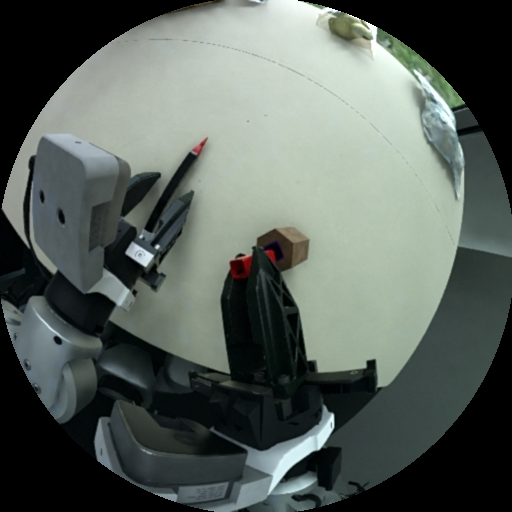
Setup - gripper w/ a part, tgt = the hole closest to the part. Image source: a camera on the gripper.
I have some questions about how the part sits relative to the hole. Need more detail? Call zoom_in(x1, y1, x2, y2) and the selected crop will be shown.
zoom_in(200, 190, 300, 290)
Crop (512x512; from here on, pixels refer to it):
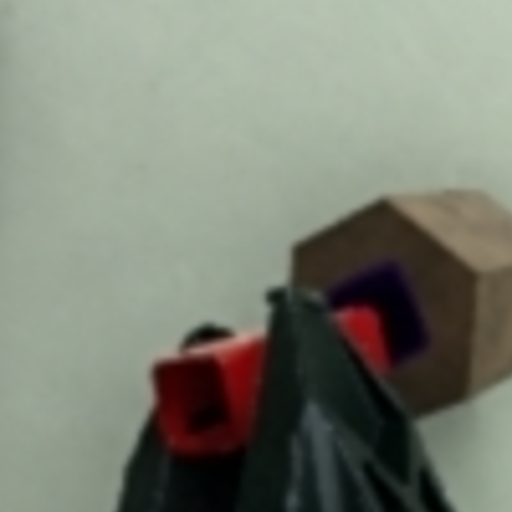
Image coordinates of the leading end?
[354, 346]
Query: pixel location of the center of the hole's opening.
[375, 319]
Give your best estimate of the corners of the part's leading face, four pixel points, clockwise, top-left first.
[317, 315], [379, 305], [393, 377], [331, 385]
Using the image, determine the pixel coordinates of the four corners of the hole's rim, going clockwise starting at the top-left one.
[326, 296], [393, 263], [427, 345], [358, 373]
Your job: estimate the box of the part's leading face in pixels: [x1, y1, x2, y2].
[317, 305, 393, 385]
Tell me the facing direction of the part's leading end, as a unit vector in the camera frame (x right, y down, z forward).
[0.55, -0.17, 0.81]
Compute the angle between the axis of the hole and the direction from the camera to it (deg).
30 degrees
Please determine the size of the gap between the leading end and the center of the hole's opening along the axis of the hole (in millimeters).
7 mm
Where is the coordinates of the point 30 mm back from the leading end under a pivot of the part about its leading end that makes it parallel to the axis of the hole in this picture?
[218, 390]
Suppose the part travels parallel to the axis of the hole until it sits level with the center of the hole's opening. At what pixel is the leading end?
[379, 337]
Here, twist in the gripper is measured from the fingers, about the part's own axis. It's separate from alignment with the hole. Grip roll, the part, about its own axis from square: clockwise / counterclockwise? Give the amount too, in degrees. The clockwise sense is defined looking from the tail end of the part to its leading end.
clockwise, 13 degrees
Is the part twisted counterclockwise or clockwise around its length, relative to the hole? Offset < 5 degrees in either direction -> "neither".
clockwise
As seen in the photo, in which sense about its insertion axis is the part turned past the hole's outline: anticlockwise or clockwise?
clockwise
